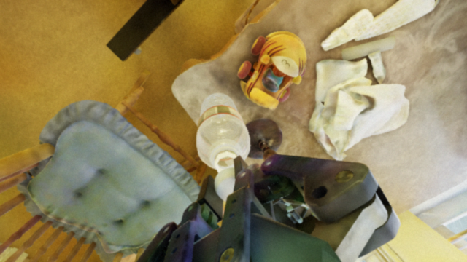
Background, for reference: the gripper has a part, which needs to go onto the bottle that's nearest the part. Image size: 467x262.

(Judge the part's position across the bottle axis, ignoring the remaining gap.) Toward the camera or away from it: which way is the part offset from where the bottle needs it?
Away
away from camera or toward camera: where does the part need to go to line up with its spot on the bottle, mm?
toward camera, 3.6 mm
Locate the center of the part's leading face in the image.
(230, 181)
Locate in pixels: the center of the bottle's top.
(227, 165)
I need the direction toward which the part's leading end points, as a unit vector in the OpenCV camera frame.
[-0.13, -0.39, 0.91]
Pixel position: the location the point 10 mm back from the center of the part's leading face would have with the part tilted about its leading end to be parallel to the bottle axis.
(232, 189)
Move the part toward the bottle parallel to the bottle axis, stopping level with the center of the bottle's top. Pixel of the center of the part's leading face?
(228, 168)
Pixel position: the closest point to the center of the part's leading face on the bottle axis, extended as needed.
(229, 178)
